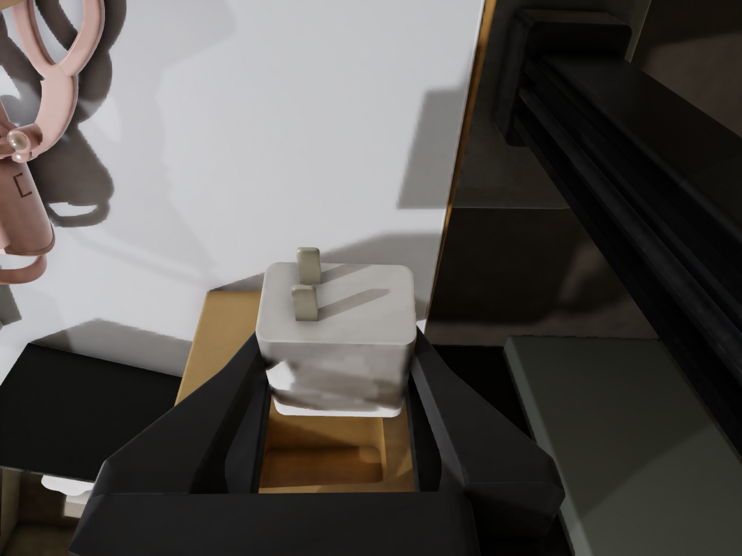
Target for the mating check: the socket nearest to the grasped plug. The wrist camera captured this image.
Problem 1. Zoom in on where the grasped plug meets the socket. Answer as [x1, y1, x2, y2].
[70, 136, 490, 556]
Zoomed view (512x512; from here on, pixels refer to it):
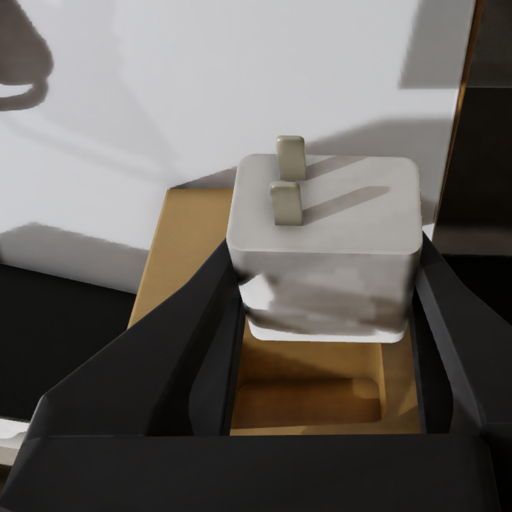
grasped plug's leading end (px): (329, 297)
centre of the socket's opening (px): (304, 377)
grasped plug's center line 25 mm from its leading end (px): (328, 254)
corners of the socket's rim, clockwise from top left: (230, 338), (379, 332), (388, 421), (218, 430)
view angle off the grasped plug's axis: 26°
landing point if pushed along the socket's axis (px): (331, 345)

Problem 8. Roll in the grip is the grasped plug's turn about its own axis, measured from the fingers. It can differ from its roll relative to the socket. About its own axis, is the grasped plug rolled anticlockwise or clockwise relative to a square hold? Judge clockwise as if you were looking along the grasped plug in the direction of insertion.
clockwise

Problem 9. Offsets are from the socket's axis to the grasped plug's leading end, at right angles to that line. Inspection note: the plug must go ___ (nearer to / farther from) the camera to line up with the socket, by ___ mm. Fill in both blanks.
Nearer to, 10.9 mm

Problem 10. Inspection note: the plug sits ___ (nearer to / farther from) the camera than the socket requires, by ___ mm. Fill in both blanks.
Farther from, 10.9 mm

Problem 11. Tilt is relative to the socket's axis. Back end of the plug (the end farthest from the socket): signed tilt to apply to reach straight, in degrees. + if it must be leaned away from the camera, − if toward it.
15°

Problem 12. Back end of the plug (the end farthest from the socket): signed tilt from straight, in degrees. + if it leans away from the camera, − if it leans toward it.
-15°

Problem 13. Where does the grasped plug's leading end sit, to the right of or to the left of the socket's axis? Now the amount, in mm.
right, 8.7 mm

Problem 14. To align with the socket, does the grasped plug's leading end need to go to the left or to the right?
left

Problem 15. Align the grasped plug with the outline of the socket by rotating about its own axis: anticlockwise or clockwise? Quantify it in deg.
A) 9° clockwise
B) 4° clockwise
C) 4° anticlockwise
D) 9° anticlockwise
C

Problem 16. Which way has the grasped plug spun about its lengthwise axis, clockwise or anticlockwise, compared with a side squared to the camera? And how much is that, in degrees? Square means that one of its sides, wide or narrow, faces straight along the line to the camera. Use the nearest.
clockwise, 4°
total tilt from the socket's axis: 15°
